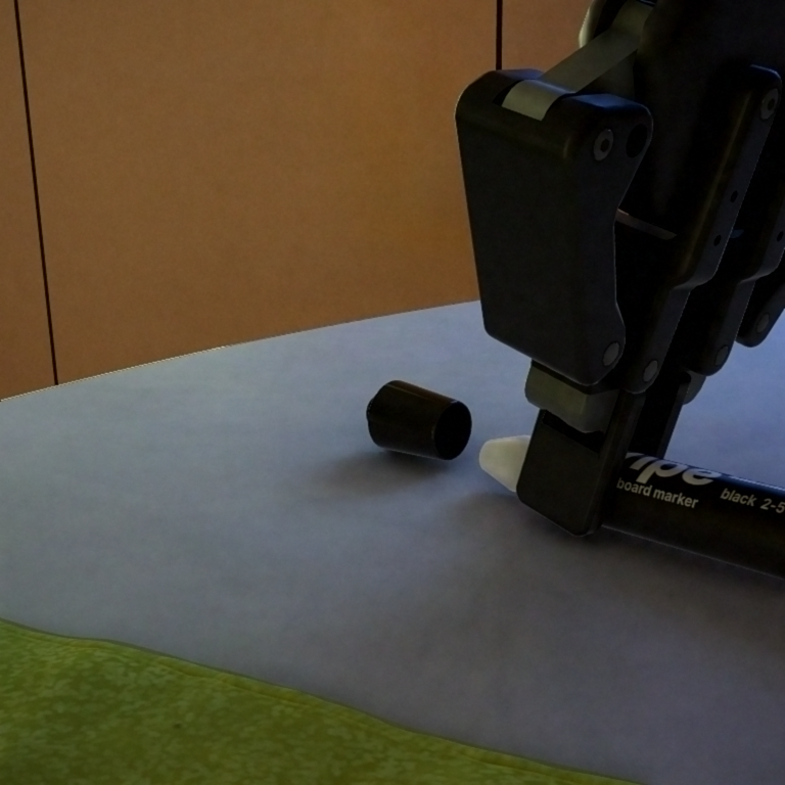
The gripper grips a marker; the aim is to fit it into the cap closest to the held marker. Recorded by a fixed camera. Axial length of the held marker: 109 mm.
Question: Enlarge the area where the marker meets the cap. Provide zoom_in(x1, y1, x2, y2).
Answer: zoom_in(380, 330, 560, 510)
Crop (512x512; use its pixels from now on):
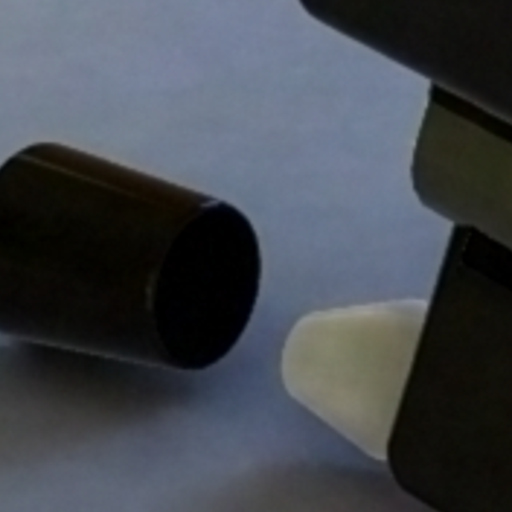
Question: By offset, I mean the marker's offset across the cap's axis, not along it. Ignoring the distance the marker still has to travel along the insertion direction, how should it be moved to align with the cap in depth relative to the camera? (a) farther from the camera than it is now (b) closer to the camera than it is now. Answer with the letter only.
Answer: a
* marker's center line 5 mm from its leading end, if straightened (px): [353, 368]
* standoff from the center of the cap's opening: 15.7 mm
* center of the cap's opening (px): [206, 287]
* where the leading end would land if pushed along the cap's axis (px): [178, 317]
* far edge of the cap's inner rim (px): [252, 300]
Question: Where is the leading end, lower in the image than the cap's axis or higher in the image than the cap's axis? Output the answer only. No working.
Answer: lower
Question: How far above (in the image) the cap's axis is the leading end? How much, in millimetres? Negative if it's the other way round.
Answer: -3.5
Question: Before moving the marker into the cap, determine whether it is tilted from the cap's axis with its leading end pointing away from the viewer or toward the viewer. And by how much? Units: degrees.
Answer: 1 deg away
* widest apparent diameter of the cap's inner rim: 155 px
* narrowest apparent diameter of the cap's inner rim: 95 px
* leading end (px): [309, 355]
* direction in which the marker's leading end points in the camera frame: [-0.72, -0.17, 0.67]
